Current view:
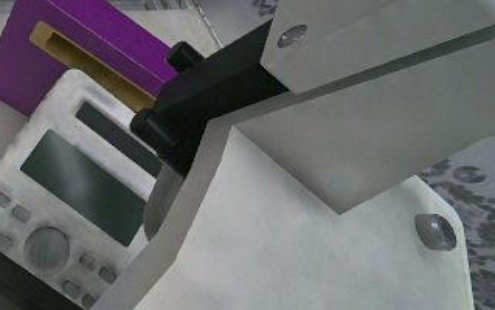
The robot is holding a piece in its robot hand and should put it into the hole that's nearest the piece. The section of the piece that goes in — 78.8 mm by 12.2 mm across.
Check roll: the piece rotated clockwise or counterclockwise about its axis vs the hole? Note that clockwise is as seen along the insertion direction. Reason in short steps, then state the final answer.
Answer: Across its leading end, its midline runs from [73, 68] to [188, 159]
Matched to the hole, that would run from [74, 68] to [187, 159]
So it's rolled about 2° counterclockwise
So: counterclockwise
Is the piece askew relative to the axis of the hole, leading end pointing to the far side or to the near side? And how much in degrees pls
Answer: near side, 18°
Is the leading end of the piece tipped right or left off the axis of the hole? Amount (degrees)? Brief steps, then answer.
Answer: Leading end at [132, 115]
50 mm back along its center line: [74, 202]
If it were straight, that would be at [102, 210]
The difference has a component of 30.1 px left
At about 2.38 px/mm, that's 30.1 / 2.38 = 12.6 mm
Its back end leans asin(12.6 / 50) = 15° that way, so its leading end points right
So: right, 15°
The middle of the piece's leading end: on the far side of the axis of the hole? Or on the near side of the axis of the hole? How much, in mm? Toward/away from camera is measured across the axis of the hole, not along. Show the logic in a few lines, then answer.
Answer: Leading end at [132, 115], hole at [116, 85]
Gap along the axis ≈ 8.4 mm
Pushed straight in, it lands at [136, 102]
Its miss has a component of 10.1 px to the far side
Scale that way ≈ 1.31 px/mm
Offset = 10.1 / 1.31 = 7.7 mm
So: far side, 7.7 mm
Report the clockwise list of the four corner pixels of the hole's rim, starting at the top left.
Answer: [53, 30], [188, 123], [169, 132], [42, 47]
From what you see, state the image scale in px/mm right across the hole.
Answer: 2.1
